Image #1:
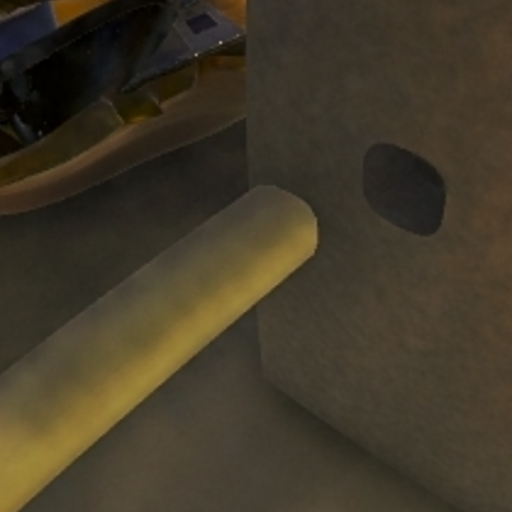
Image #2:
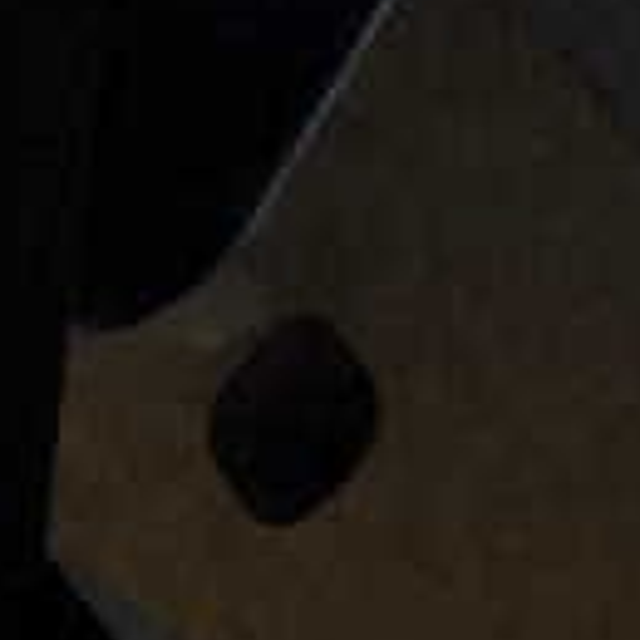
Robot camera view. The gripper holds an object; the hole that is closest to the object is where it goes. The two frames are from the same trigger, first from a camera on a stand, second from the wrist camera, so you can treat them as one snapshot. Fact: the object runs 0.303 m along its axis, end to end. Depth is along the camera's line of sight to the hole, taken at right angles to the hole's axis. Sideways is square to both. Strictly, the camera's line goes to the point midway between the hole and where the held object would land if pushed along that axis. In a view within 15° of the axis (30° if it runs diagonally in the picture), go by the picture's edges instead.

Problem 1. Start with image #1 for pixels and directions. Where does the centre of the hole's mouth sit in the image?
(401, 190)
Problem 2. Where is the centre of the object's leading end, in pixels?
(290, 216)
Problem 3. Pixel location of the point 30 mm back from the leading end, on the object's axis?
(108, 360)
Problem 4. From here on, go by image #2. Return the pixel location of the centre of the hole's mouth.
(290, 418)
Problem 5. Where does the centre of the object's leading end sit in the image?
(235, 269)
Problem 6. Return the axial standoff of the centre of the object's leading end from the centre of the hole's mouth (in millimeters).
12.7 mm
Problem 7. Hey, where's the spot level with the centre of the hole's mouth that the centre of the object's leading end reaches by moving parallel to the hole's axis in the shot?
(353, 309)
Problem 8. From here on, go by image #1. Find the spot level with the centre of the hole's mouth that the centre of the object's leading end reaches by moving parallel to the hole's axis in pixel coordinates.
(352, 178)
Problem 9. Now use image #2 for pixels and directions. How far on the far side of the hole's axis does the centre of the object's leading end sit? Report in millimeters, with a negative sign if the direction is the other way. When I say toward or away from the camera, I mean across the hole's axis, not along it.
-2.8
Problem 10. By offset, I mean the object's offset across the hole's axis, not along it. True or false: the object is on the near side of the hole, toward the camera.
True
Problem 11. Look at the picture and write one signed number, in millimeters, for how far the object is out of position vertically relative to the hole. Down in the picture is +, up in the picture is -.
-8.2 mm
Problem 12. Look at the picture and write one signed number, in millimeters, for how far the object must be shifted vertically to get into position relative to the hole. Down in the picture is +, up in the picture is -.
+8.2 mm
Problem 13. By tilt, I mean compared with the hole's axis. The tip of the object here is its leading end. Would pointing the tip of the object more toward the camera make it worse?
Yes
